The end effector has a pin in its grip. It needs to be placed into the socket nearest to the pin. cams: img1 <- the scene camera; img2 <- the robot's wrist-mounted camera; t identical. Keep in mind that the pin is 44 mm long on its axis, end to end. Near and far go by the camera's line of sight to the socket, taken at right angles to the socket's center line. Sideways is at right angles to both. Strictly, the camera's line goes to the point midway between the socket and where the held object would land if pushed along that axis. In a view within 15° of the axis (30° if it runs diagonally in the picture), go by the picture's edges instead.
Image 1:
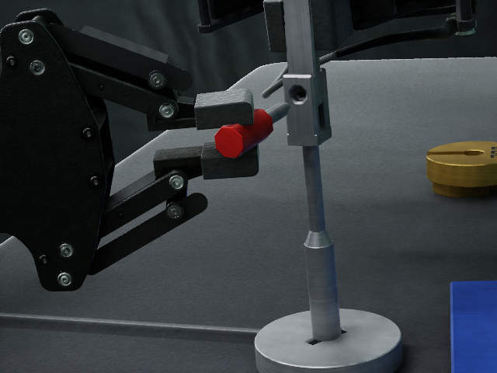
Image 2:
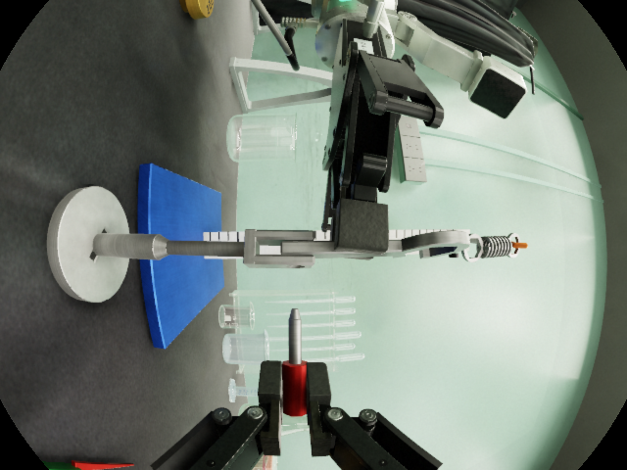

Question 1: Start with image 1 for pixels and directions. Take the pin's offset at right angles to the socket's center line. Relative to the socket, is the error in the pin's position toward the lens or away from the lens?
Toward the lens

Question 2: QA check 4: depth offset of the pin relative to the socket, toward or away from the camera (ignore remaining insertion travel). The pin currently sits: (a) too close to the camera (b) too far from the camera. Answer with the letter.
a

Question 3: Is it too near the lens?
Yes

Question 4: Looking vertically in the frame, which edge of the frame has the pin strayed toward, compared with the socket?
The bottom edge

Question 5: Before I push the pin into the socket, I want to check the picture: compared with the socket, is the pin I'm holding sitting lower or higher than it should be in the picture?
lower

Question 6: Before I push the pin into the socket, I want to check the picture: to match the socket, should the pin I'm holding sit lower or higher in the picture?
higher
